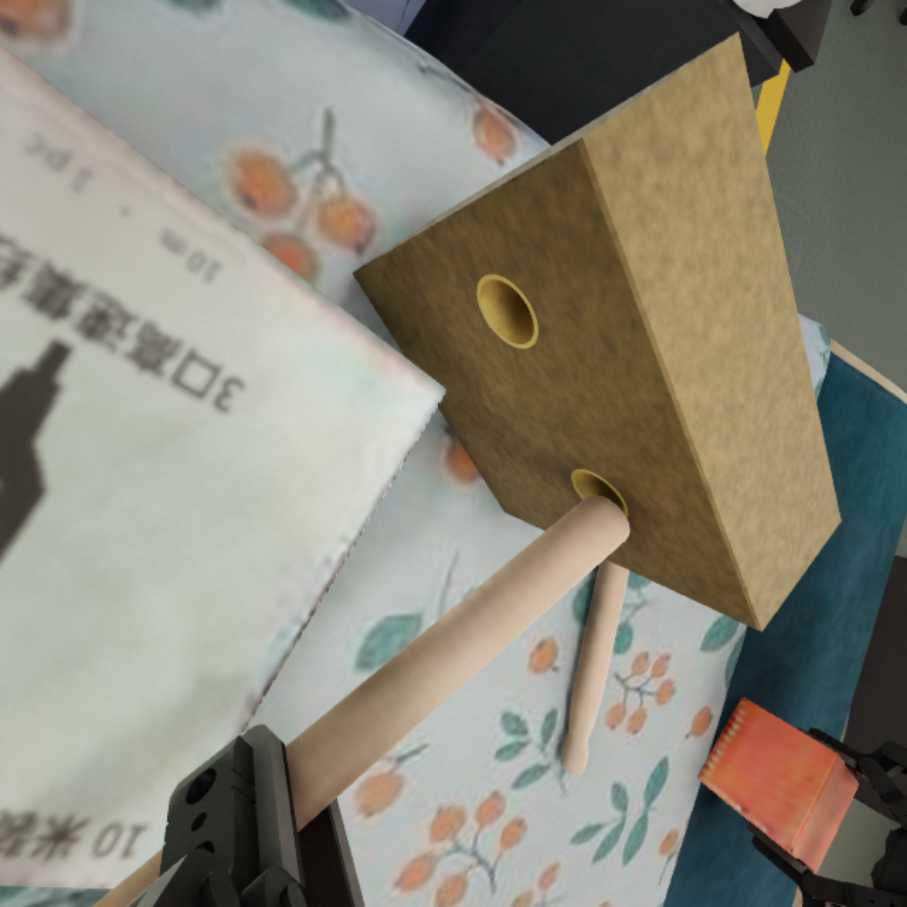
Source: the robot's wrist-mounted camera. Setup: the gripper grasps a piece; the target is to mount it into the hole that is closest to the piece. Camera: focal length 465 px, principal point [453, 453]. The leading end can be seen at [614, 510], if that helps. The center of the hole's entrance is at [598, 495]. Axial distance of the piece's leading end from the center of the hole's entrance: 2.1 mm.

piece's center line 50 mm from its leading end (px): [484, 621]
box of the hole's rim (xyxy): [574, 472, 624, 517]
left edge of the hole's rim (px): [575, 475]
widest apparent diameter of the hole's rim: 62 px
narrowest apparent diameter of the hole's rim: 26 px
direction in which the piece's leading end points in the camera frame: [0.78, -0.56, 0.27]
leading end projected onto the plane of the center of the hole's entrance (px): [619, 505]
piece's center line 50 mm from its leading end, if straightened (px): [497, 636]
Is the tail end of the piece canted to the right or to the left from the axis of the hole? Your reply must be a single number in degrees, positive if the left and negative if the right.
+5.5
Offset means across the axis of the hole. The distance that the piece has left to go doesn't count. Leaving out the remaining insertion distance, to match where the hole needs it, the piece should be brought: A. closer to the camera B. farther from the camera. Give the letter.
B
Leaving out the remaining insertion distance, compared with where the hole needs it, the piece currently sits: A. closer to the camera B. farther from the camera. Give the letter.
A
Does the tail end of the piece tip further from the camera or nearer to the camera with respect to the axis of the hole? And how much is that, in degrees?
nearer, 0.7°
